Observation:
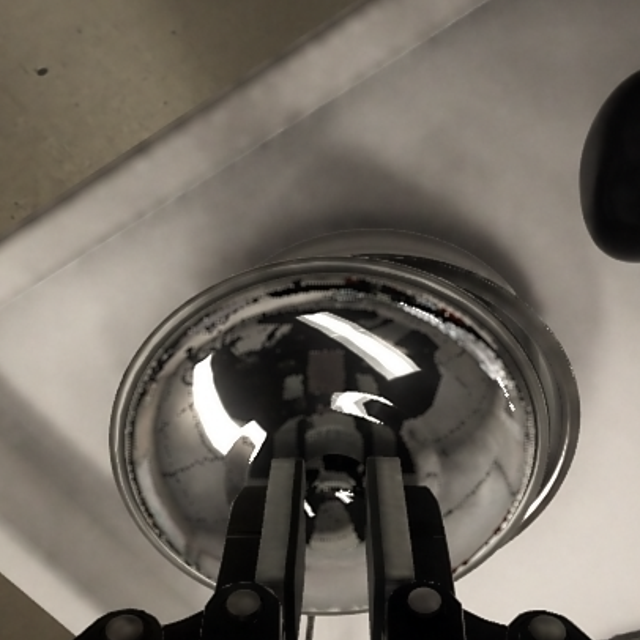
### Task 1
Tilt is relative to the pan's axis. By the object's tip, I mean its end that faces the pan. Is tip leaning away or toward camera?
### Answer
away
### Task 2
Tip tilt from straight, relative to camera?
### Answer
2° away from the camera.
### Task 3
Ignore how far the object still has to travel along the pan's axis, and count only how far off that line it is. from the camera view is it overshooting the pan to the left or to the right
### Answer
to the left
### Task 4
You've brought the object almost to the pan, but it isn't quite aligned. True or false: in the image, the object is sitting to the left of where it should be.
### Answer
True
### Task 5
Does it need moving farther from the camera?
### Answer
Yes.
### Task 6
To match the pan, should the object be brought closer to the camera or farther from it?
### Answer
Farther
